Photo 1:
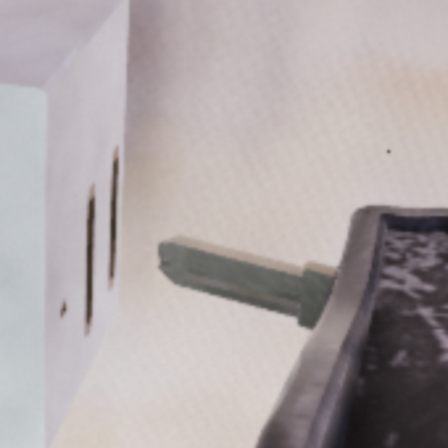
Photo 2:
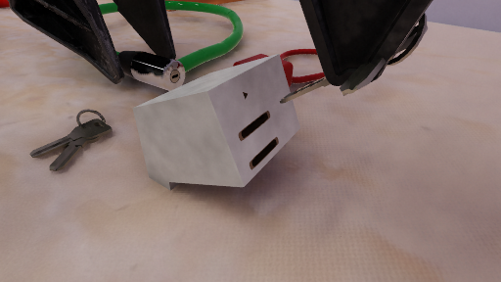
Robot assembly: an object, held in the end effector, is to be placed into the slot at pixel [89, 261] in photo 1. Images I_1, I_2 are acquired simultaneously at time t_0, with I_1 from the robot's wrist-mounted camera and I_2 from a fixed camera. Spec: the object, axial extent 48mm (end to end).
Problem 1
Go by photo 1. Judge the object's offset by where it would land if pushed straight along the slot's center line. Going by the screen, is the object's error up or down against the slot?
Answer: The error is up on the screen.
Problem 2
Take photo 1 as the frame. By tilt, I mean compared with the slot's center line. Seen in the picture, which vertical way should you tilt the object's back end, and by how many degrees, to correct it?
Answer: Up, 6°
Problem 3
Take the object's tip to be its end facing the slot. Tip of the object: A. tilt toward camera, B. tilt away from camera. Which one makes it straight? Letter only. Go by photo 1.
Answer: A
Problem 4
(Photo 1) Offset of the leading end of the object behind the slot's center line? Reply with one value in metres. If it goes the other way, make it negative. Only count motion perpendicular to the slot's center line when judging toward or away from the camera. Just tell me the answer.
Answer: -0.0079
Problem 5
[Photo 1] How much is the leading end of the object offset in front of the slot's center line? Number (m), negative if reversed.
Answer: 0.0079
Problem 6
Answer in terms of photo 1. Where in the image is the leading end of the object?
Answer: (159, 255)
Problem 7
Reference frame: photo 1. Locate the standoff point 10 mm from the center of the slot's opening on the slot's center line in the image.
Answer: (167, 274)
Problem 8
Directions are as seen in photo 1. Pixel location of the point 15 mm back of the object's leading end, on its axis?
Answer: (277, 286)
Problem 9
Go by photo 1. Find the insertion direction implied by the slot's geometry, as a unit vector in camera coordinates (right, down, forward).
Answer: [-0.98, -0.12, 0.18]
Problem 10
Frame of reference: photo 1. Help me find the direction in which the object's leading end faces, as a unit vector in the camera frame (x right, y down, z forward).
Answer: [-0.90, -0.18, 0.39]
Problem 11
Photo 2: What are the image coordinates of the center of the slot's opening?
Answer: (255, 124)
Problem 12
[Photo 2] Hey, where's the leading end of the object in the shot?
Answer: (281, 100)
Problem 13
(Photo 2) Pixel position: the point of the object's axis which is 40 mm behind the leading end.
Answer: (400, 47)
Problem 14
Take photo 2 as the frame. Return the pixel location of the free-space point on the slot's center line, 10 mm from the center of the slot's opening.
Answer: (278, 122)
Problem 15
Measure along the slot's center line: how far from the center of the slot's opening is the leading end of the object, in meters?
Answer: 0.0101 m
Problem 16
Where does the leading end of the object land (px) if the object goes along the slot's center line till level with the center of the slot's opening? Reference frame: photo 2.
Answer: (259, 104)
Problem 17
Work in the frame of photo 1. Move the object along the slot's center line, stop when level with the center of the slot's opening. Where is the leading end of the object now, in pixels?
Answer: (78, 242)
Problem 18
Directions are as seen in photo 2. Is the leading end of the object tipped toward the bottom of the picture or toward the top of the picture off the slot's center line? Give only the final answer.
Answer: down
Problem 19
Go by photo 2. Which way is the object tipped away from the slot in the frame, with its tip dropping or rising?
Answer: dropping
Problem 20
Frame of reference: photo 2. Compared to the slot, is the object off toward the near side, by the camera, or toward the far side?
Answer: Toward the far side, 3.8 mm.
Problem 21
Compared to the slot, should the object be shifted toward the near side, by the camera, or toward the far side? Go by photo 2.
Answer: Toward the near side, 3.8 mm.
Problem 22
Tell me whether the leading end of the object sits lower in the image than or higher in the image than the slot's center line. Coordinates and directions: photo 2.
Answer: higher
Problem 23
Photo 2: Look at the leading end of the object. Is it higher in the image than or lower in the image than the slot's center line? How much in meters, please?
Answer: higher, 0.0073 m
